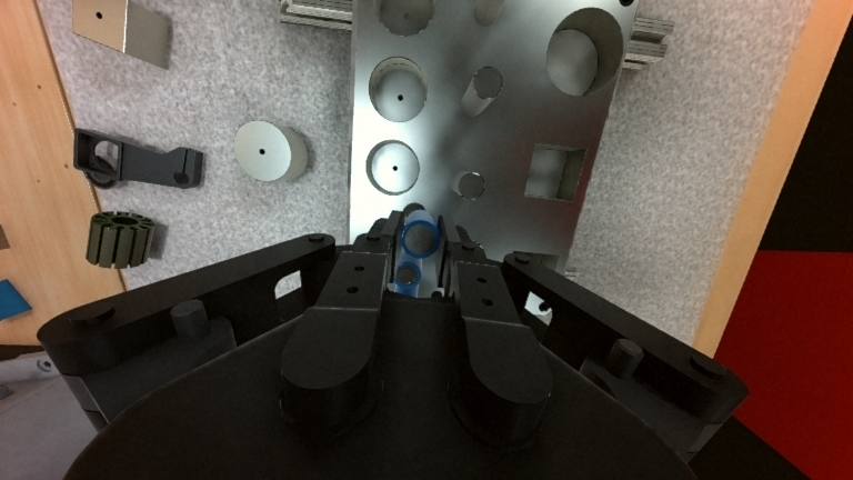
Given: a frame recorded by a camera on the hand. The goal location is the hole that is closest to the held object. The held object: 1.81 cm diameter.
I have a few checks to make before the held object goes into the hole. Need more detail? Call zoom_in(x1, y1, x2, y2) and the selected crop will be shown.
zoom_in(360, 170, 480, 290)
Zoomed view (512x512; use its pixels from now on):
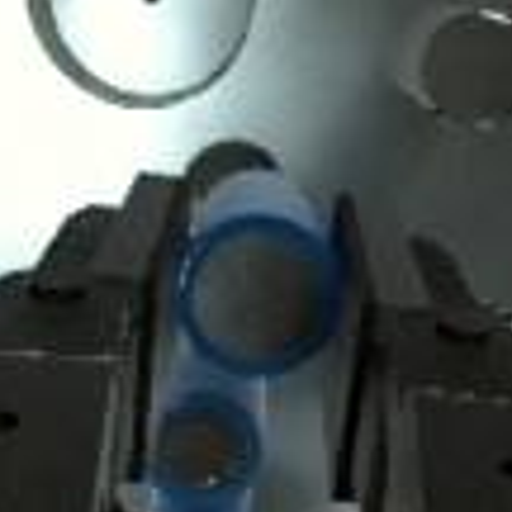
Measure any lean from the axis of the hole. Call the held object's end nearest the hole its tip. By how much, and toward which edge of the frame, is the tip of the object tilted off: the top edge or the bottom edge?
5° toward the bottom edge
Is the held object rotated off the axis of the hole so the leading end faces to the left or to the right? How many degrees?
2° left
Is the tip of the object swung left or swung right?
It's swung left.
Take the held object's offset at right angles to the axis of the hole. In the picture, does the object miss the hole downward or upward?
It misses downward in the picture.
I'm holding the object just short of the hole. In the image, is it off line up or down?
down
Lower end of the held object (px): (254, 224)
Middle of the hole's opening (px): (233, 192)
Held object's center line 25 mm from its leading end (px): (255, 246)
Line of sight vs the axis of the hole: 10°
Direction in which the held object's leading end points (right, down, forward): [-0.03, -0.19, 0.98]
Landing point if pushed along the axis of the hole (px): (257, 203)
